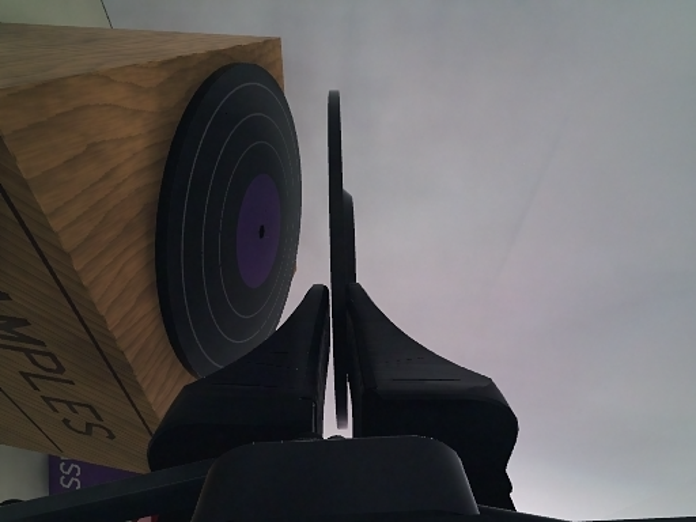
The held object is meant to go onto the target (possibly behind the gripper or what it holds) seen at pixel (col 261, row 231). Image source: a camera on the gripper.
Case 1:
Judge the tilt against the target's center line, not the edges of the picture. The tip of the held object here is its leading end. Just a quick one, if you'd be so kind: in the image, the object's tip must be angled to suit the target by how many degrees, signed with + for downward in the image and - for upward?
-8°
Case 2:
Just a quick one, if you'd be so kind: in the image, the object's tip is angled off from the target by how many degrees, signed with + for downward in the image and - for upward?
+8°
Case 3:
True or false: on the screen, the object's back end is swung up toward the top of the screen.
True
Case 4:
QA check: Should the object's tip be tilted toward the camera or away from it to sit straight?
The tip should be tilted 8° away from the camera.
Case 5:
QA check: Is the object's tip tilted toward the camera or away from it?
The tip is tilted 8° toward the camera.
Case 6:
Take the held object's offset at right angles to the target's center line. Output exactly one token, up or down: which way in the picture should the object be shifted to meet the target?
up
